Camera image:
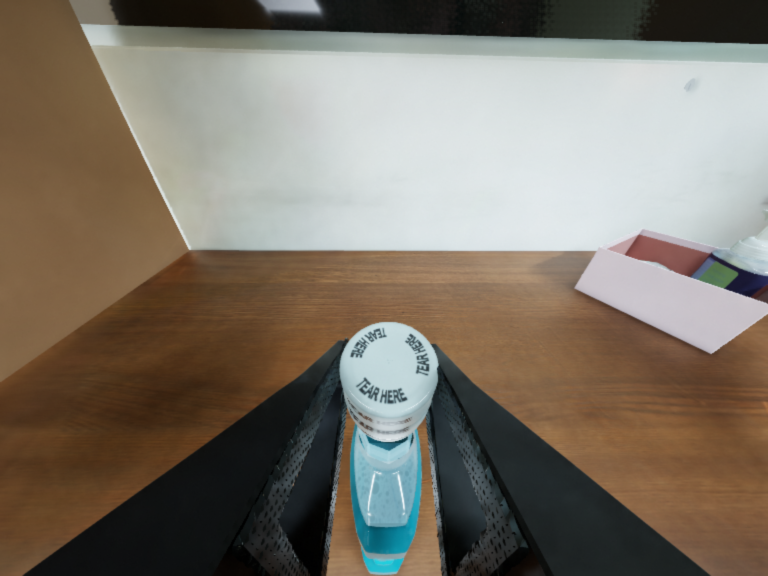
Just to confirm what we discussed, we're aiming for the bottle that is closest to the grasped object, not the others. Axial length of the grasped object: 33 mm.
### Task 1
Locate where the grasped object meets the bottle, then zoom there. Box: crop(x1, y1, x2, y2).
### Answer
crop(270, 300, 460, 490)
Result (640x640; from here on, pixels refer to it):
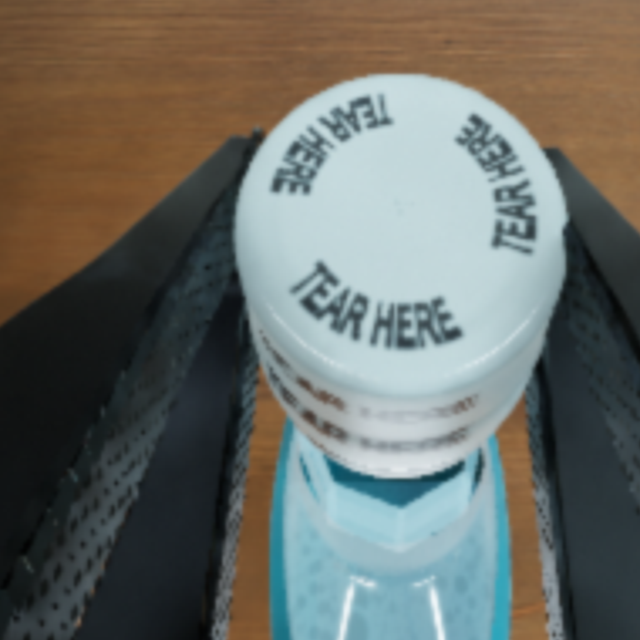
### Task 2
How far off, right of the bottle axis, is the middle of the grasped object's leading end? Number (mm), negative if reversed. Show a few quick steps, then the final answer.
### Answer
Lower end at (395, 325), bottle at (393, 408)
Gap along the axis ≈ 20.9 mm
Pushed straight on, it lands at (392, 405)
Its miss has a component of 1.1 px left
Scale that way ≈ 7.23 px/mm
Offset = 1.1 / 7.23 = 0.2 mm
Answer: -0.2
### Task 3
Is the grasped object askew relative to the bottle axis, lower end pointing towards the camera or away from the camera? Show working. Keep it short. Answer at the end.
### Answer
If it were straight, the grasped object would be seen about 29° from end-on
It's seen about 18° from end-on
Its back end leans 29 - 18 = 11° towards the camera, so its lower end points away from the camera
Answer: Away
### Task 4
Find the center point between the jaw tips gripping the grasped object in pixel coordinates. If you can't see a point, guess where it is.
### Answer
(397, 172)
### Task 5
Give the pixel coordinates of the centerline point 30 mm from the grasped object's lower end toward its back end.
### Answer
(400, 217)
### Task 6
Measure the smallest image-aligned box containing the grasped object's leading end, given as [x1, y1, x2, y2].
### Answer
[266, 204, 525, 479]
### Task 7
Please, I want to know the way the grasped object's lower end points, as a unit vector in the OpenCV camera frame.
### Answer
[0.00, 0.68, 0.73]
